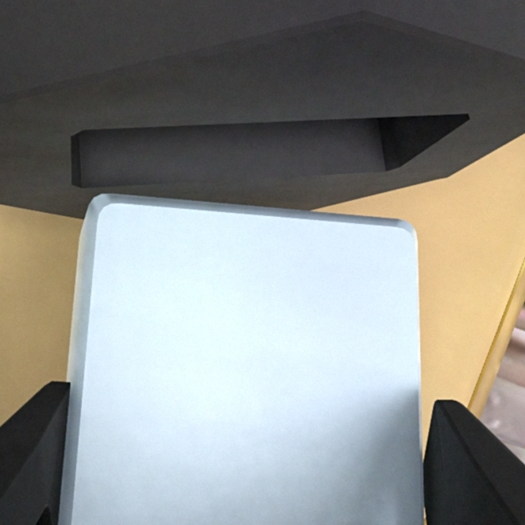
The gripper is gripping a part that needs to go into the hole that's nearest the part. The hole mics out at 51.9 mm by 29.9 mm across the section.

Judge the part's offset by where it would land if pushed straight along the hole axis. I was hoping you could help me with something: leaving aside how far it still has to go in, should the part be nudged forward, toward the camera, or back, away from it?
forward

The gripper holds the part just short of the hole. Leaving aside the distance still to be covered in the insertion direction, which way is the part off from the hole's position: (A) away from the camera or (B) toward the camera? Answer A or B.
A

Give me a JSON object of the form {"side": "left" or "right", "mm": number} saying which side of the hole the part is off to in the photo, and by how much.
{"side": "left", "mm": 3}

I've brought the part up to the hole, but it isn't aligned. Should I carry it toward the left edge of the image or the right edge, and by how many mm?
The right edge, 3 mm

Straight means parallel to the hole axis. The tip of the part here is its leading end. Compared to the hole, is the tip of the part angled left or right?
Right.

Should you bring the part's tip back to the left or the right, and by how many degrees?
The left, 8°
